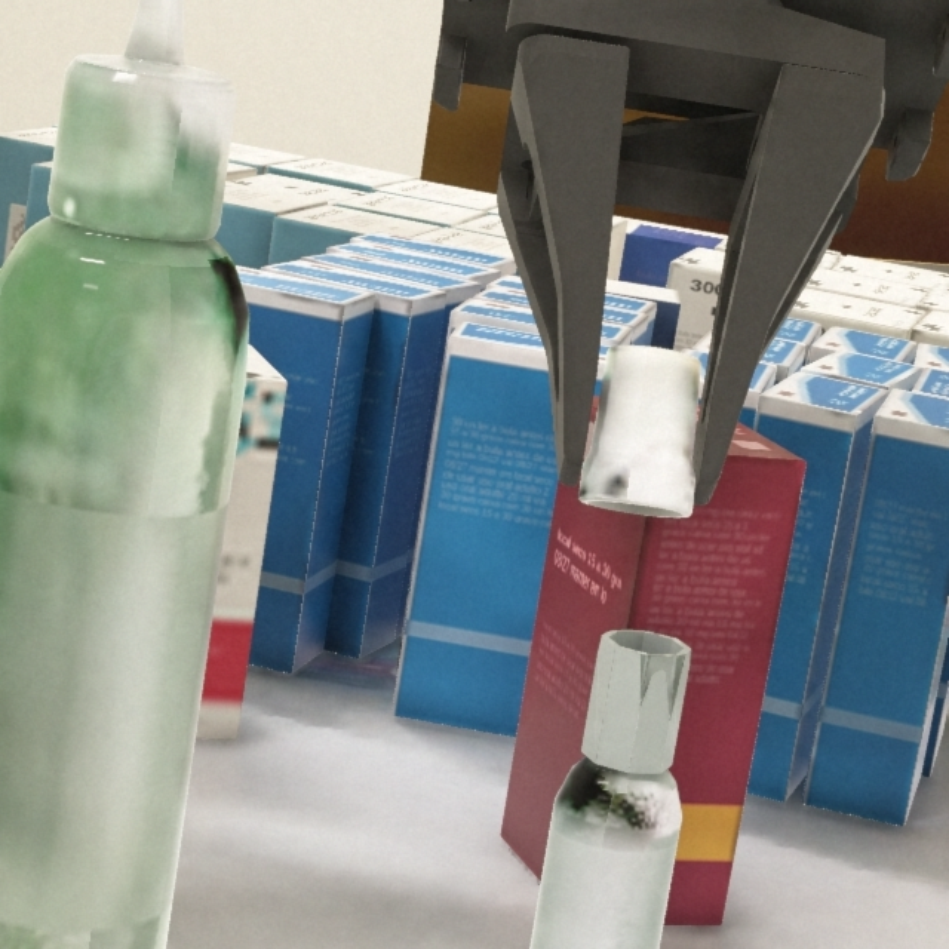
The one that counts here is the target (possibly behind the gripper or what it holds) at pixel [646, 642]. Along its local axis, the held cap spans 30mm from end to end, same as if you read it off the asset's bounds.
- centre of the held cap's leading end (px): x=634, y=509
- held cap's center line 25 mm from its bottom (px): x=651, y=378
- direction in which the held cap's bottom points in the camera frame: [-0.14, 0.99, -0.10]
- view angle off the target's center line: 74.6°
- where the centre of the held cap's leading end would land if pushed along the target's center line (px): x=612, y=637
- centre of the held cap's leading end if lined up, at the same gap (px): x=669, y=514
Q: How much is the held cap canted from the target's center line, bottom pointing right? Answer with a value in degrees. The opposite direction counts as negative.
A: +2.3
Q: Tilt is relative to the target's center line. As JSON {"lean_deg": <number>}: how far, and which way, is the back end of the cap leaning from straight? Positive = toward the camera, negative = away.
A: {"lean_deg": -18.3}
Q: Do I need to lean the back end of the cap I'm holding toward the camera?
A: Yes.
